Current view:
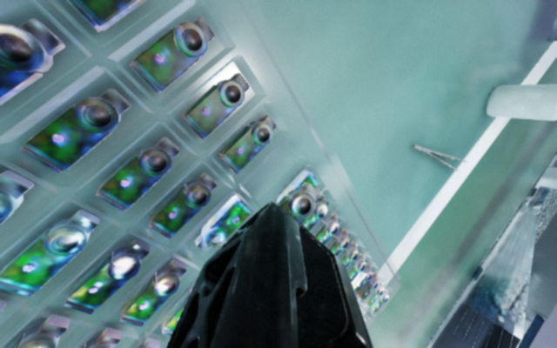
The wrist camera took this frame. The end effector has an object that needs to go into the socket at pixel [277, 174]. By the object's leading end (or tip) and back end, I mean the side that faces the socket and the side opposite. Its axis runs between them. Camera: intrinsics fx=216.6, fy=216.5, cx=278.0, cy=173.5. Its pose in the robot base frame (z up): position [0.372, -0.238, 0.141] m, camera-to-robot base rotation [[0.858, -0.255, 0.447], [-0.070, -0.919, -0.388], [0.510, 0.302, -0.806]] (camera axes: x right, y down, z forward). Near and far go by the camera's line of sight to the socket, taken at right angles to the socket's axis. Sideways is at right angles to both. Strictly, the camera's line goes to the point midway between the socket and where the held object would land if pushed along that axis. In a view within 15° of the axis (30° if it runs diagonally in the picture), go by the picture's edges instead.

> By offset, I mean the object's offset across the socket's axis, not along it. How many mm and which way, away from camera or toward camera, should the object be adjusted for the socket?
1 mm away from the camera.
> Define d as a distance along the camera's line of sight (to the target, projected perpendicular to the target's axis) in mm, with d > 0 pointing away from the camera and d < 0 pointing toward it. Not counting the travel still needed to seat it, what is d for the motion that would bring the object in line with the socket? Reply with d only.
1
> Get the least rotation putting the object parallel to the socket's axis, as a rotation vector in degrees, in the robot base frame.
[16, 13, 0]
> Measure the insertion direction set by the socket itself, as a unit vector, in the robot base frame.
[0.00, 0.00, -1.00]
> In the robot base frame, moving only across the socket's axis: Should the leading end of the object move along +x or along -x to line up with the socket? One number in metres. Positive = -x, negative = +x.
-0.011
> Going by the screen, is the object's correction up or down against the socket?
The correction is up on the screen.
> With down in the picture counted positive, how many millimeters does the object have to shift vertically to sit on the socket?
-13 mm
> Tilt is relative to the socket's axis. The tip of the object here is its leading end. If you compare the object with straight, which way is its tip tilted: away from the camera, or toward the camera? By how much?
Away from the camera, 21 degrees
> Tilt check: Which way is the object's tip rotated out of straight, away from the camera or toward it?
The tip is rotated 21° away from the camera.
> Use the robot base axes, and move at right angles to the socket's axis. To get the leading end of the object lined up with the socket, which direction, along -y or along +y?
+y
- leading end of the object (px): [286, 212]
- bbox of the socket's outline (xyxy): [240, 135, 310, 211]
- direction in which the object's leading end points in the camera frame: [-0.26, -0.08, 0.96]
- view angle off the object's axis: 23°
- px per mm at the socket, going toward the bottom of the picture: 1.8
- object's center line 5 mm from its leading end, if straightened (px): [292, 216]
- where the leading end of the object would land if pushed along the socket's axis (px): [262, 192]
